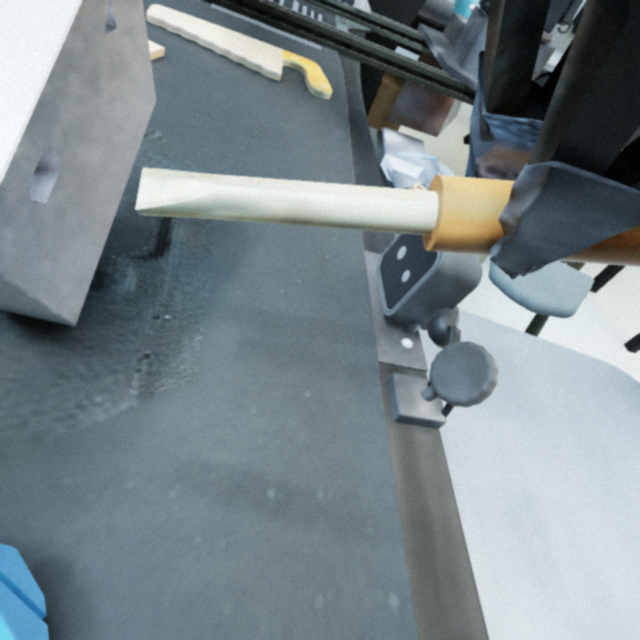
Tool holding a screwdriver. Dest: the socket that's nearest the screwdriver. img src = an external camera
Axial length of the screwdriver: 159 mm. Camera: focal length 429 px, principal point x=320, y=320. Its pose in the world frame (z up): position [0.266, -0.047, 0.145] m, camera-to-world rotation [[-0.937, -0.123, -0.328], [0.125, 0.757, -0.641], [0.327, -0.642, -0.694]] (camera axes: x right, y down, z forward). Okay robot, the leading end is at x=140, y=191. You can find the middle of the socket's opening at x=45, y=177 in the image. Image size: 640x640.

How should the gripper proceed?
Tilt the screwdriver's rear end 12° down in the image and 9° away from the camera, pivoting on its leading end. Shift the screwdriver 3.6 mm down in the image and 2.8 mm away from the camera. Then slide it straight in.
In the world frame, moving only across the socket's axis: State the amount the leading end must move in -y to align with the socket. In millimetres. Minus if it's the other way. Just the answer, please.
0.2
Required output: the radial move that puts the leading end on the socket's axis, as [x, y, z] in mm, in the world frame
[0.0, -0.2, -4.6]
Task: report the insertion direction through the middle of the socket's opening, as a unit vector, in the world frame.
[0.99, -0.17, 0.00]
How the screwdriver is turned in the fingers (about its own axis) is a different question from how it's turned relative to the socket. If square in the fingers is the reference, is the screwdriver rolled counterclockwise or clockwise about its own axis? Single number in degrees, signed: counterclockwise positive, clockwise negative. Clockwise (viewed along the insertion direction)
30
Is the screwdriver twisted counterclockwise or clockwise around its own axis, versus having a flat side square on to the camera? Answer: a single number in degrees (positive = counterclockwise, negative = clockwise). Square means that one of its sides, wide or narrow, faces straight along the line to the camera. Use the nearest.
-28
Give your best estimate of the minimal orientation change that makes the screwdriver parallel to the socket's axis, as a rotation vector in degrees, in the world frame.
[-3, -15, 0]
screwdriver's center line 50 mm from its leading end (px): x=332, y=206
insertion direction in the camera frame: [-0.94, -0.25, -0.21]
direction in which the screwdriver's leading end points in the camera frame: [-1.00, -0.07, -0.02]
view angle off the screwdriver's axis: 68°
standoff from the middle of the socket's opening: 23.4 mm
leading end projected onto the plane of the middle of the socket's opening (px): x=42, y=161
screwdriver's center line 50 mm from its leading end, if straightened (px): x=321, y=246
